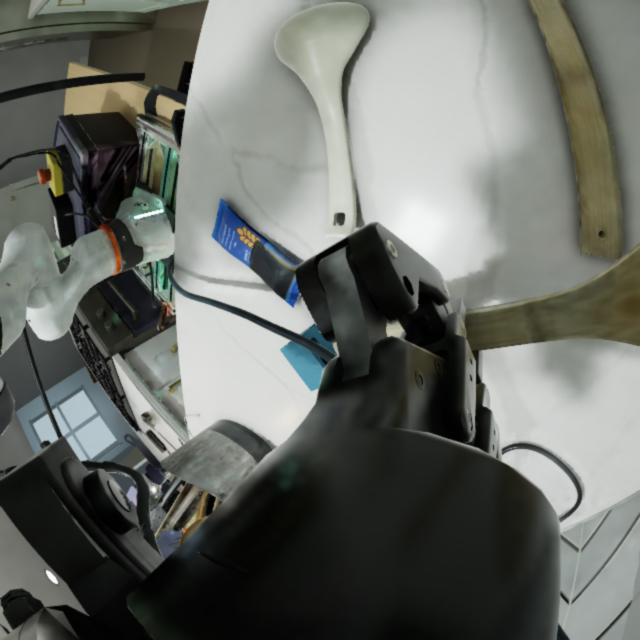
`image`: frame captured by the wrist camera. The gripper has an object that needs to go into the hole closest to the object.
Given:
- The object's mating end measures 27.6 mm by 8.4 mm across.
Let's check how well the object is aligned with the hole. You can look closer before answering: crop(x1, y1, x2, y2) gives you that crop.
crop(270, 300, 370, 400)
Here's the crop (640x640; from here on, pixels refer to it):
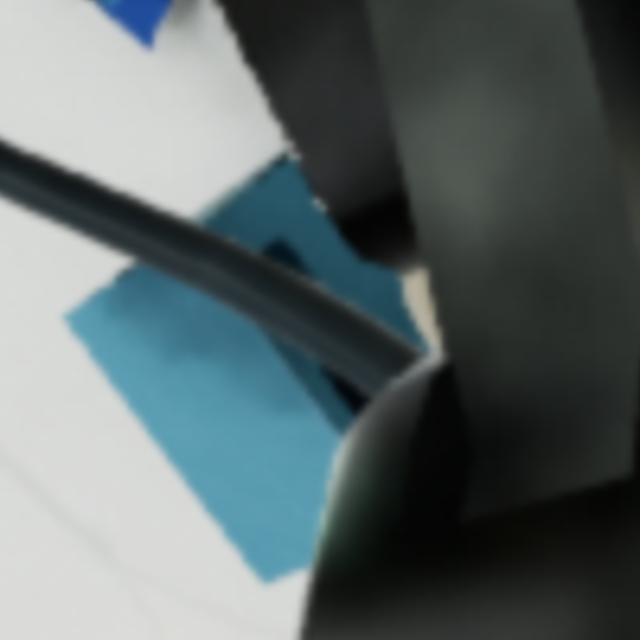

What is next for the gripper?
Tilt the object's tail end 13 degrees up in the image and 12 degrees away from the camera, pivoting on its leading end. Turn it 3 degrees counterclockwise, as seen from its tail end. Move the object 4 mm up in the image and 3 mm away from the camera. Then slide it straight in.
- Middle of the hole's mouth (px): (323, 331)
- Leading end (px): (433, 308)
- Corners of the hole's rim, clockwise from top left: (243, 265), (282, 233), (401, 395), (365, 431)
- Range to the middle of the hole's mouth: 28.2 cm
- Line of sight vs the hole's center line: 42 degrees
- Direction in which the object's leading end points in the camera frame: [-0.53, 0.13, 0.84]
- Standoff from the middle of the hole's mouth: 24 mm
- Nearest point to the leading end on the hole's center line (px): (432, 271)
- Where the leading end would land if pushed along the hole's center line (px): (323, 366)
